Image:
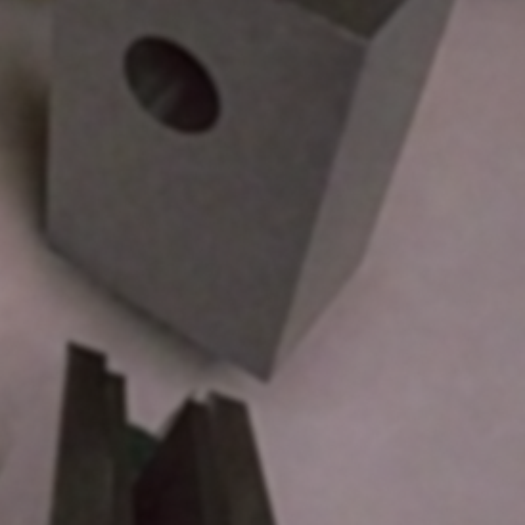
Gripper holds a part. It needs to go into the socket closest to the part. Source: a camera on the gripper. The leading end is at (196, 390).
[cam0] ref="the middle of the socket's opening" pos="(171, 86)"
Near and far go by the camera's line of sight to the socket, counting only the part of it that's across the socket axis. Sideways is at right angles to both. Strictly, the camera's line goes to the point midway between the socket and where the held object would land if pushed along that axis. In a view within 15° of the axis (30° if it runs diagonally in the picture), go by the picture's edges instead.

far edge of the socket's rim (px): (150, 115)
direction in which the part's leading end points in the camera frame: [0.61, -0.63, 0.48]
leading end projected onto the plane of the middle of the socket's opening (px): (281, 286)
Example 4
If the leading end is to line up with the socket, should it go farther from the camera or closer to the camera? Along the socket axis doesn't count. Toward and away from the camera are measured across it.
closer
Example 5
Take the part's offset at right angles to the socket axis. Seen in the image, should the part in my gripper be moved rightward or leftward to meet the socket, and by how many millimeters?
Leftward, 24.1 mm
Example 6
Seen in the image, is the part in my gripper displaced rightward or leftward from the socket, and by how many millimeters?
Rightward, 24.1 mm
